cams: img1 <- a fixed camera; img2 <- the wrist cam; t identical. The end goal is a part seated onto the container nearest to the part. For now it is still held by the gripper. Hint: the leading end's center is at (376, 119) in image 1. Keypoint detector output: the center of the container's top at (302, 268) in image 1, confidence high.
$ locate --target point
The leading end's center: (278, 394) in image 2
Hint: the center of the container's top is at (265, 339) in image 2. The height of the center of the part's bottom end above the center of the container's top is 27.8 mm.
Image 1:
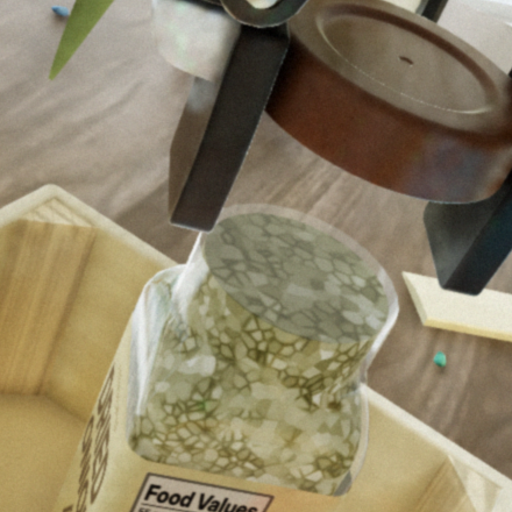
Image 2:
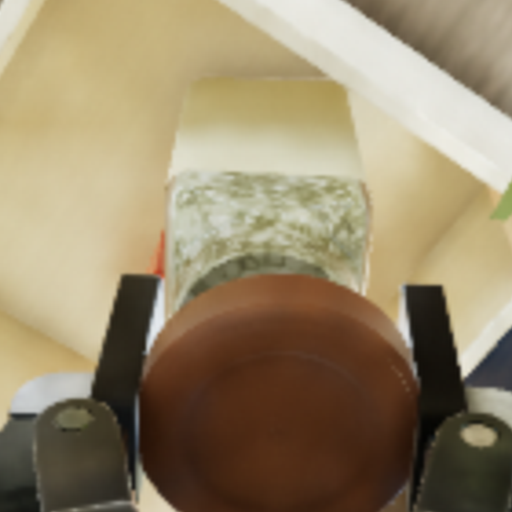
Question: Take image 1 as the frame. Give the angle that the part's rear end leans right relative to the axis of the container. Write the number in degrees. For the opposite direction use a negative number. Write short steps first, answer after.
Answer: Leading end at (376, 119)
10 mm back along its center line: (403, 65)
If it were straight, that would be at (403, 65)
The difference has a component of 0.3 px right
At about 6.46 px/mm, that's 0.3 / 6.46 = 0.0 mm
Its rear end leans asin(0.0 / 10) = 0° that way
=> 0

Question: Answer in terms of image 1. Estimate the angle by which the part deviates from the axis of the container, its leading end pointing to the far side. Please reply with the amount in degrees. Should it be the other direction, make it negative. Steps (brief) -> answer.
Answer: If it were straight, the part would be seen about 67° from end-on
It's seen about 67° from end-on
Its rear end leans 67 - 67 = 0°
=> 0

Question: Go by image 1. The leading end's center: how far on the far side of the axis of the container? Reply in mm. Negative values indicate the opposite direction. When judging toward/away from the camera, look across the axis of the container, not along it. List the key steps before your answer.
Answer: Image 1: leading end at (376, 119), container at (302, 268)
Image 2: leading end at (278, 394), container at (265, 339)
Let g be the gap along the axis, d the offset away from image 1's camera, and s the offset to the right in image 1
s ≈ -0.2 mm
In image 1 it looks 26.7 mm out along the axis: 0.84 g + 0.54 d = 26.7
In image 2 it looks 8.9 mm out along the axis: 0.5 g - 0.8 d + 0.34 s = 8.9
Solving: g = 27.8 mm, d = 6.2 mm
=> 6.2

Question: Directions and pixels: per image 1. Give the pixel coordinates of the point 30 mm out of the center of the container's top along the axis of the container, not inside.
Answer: (376, 121)

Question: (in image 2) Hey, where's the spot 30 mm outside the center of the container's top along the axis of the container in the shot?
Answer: (264, 431)

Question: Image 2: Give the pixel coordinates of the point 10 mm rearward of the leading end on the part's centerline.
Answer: (279, 430)

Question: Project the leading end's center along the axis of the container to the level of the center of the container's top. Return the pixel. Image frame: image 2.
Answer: (278, 312)

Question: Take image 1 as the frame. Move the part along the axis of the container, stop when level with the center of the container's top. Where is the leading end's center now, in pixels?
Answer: (309, 251)

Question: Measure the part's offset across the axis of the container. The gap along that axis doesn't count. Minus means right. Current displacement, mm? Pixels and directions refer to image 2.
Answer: -2.3 mm
